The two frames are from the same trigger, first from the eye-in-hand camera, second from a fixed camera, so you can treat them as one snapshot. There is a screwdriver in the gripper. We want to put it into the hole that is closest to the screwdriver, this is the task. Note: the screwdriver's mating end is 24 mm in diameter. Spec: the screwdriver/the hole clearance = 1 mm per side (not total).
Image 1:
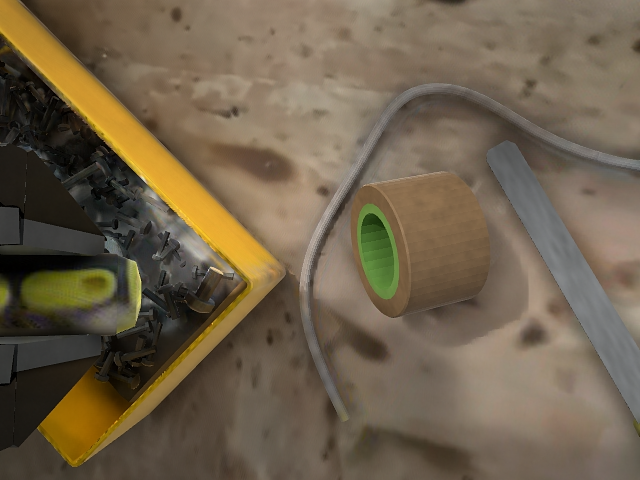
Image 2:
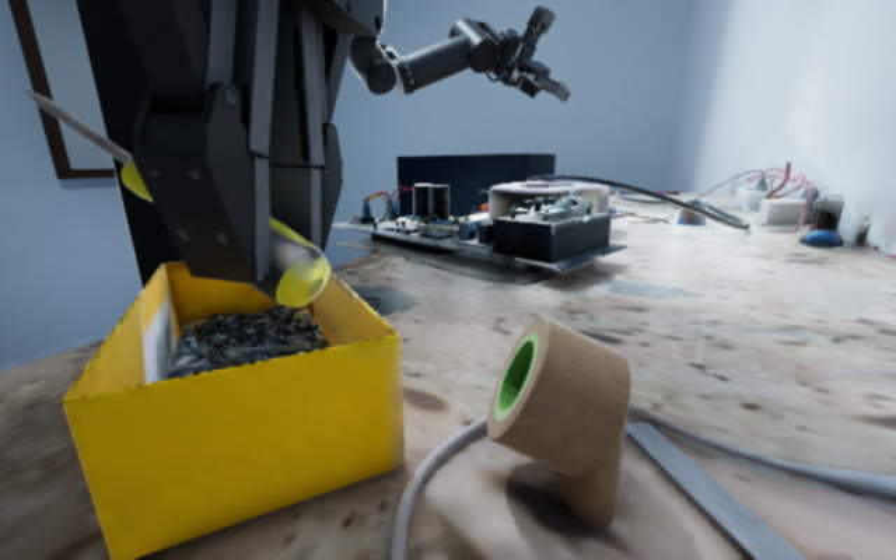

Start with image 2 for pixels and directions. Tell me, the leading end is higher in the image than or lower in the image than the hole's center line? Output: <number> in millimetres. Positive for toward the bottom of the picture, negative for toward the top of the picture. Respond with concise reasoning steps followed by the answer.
Leading end at (315, 287), hole at (515, 375)
Gap along the axis ≈ 75.5 mm
Pushed straight in, it lands at (511, 379)
Its miss has a component of 5.5 px toward the bottom of the picture
Scale that way ≈ 2.92 px/mm
Offset = 5.5 / 2.92 = 1.9 mm
=> 1.9
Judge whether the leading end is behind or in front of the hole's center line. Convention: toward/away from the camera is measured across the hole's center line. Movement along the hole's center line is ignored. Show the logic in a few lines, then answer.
Image 2: leading end at (315, 287), hole at (515, 375)
Image 1: leading end at (140, 293), hole at (376, 251)
Let g be the gap along the axis, d the offset away from image 2's camera, and s the offset downward in image 2
s ≈ 1.9 mm
In image 2 it looks 73.9 mm out along the axis: 0.97 g + 0.25 d = 73.9
In image 1 it looks -2.3 mm across the axis (down is positive): -0.92 d + 0.4 s = -2.3
Solving: g = 75.3 mm, d = 3.3 mm
=> behind
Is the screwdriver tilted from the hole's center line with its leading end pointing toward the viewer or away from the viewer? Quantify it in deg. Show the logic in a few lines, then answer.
If it were straight, the screwdriver would be seen about 105° from end-on
It's seen about 114° from end-on
Its back end leans 114 - 105 = 9° away from the viewer, so its leading end points toward the viewer
=> toward, 9°
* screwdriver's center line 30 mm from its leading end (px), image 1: (27, 295)
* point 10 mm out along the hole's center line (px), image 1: (348, 257)
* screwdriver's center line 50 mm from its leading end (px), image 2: (209, 214)
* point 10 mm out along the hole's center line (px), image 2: (489, 363)
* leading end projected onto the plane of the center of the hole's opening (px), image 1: (371, 245)
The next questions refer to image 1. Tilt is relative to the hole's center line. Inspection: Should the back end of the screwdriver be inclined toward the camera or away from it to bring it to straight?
The back end should be inclined 4° away from the camera.
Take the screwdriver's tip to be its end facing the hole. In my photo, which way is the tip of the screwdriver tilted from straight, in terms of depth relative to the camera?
Away from the camera
